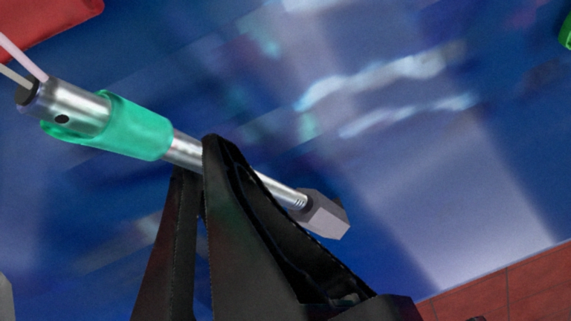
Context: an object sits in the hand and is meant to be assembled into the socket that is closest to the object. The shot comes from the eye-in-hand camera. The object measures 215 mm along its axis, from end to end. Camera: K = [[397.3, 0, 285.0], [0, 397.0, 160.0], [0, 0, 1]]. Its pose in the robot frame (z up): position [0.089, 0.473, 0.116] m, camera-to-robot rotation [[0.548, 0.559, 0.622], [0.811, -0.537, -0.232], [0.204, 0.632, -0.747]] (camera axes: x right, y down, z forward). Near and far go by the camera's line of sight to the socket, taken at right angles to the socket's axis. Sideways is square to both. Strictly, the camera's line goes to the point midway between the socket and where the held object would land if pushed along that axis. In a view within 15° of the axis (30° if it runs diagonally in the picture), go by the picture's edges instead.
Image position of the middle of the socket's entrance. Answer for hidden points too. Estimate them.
(302, 204)

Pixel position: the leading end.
(299, 201)

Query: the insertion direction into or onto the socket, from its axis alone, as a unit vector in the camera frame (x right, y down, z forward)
[0.46, 0.35, 0.81]

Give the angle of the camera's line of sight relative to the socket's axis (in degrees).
29.9°

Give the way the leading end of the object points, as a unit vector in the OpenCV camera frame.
[0.48, 0.27, 0.83]

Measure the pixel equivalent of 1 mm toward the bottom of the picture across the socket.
2.0

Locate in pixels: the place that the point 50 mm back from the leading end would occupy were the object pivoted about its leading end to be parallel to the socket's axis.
(244, 168)

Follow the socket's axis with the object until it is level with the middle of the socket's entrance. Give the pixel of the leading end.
(305, 205)

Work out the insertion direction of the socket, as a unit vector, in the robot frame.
[0.96, 0.00, -0.29]

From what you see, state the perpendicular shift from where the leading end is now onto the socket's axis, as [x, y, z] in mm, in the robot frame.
[-0.3, -1.3, -1.1]

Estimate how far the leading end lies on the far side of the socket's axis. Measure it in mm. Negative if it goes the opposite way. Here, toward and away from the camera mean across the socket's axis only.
-1.6

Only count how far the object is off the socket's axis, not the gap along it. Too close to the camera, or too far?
Too close.

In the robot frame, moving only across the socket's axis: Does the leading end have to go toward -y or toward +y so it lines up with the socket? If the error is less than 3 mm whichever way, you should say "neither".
neither

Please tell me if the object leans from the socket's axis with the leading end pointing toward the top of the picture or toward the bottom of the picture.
Up

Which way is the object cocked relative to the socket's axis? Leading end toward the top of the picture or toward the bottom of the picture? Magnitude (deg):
Up, 4.3°
